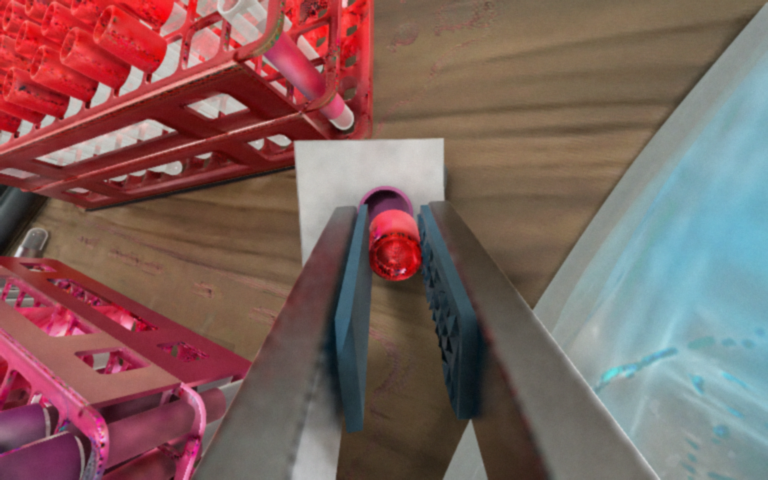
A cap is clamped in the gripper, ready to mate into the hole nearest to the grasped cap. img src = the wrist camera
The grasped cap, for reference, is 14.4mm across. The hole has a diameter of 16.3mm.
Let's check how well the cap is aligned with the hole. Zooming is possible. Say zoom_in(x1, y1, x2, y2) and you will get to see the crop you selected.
zoom_in(320, 170, 450, 300)
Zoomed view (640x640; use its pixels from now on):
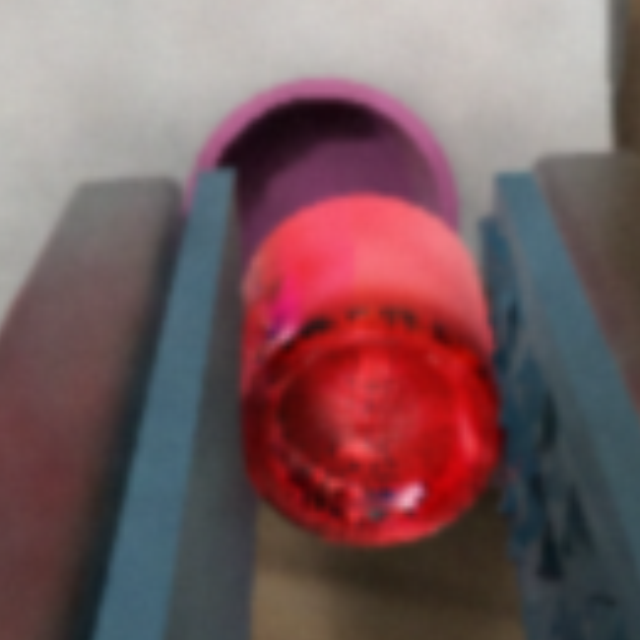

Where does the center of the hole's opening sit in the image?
[322, 218]

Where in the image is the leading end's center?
[361, 306]

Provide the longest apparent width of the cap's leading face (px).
240

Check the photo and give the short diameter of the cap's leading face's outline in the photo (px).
218

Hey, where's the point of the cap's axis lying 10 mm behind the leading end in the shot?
[367, 381]

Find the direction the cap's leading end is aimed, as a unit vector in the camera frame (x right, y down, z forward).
[-0.01, -0.43, 0.90]

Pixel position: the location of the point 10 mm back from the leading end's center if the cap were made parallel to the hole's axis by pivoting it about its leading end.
[390, 331]

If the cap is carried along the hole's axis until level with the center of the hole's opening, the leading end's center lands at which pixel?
[329, 278]

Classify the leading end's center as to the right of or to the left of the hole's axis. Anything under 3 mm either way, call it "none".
none

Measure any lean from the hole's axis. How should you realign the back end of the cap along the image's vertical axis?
Tilt it up

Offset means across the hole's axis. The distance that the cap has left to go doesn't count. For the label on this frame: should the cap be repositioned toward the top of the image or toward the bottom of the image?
Top

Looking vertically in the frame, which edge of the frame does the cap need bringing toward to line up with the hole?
The top edge

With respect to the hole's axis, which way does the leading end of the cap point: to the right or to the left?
Right

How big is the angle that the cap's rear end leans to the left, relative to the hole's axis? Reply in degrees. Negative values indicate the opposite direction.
6.8

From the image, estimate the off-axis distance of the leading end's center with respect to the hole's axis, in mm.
4.1

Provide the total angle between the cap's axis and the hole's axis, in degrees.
17.8
